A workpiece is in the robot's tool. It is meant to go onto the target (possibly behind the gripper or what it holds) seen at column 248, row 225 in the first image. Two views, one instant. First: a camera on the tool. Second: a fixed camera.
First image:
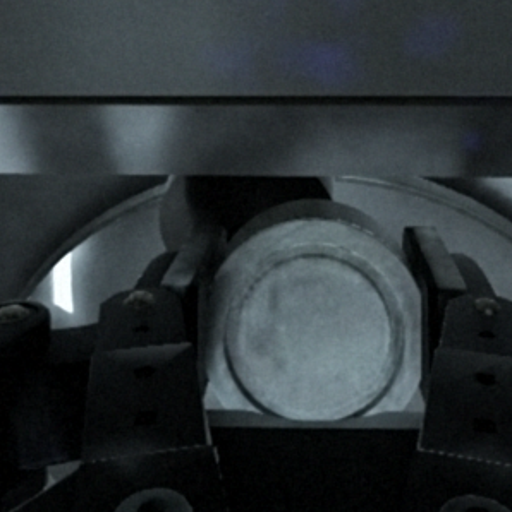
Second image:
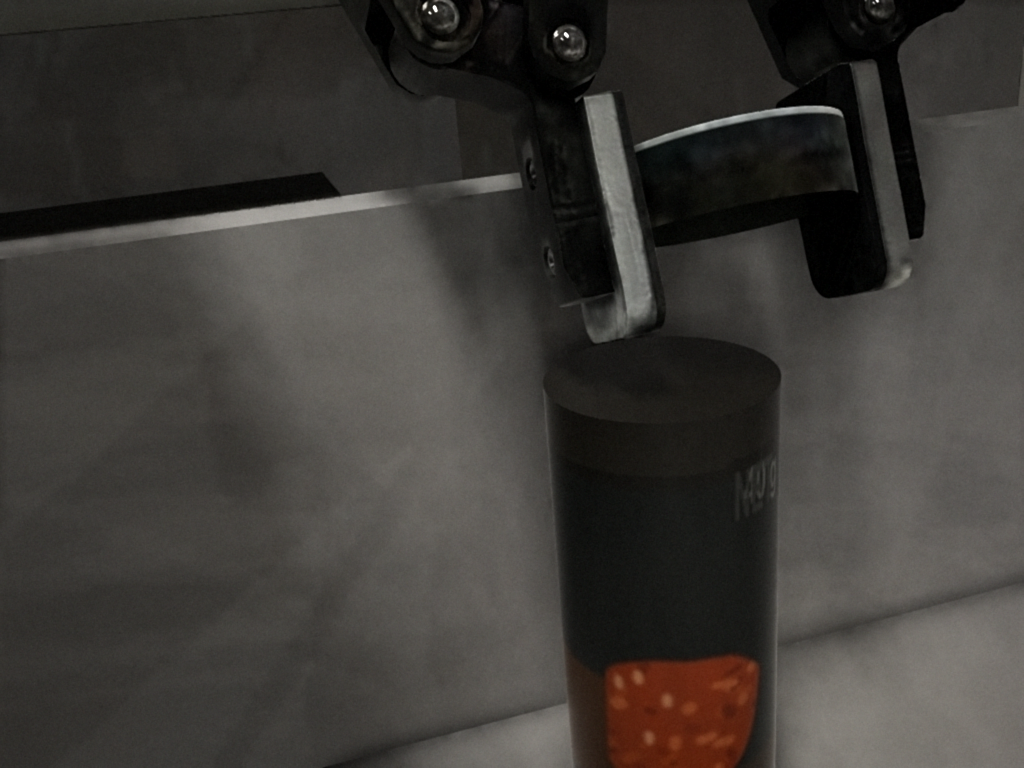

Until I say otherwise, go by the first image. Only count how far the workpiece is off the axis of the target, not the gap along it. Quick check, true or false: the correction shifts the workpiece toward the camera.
False

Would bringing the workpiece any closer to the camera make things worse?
Yes

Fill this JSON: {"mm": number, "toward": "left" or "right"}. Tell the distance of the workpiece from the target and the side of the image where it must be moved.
{"mm": 14, "toward": "left"}

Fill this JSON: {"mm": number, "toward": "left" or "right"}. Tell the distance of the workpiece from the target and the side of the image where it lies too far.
{"mm": 14, "toward": "right"}

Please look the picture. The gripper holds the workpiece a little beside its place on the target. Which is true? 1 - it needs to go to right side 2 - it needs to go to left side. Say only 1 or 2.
2

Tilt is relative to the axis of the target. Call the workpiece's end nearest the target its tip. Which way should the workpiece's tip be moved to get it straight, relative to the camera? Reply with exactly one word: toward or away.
toward

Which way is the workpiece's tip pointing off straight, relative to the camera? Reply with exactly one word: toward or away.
away

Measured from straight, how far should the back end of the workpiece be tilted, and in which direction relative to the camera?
22°, away from the camera
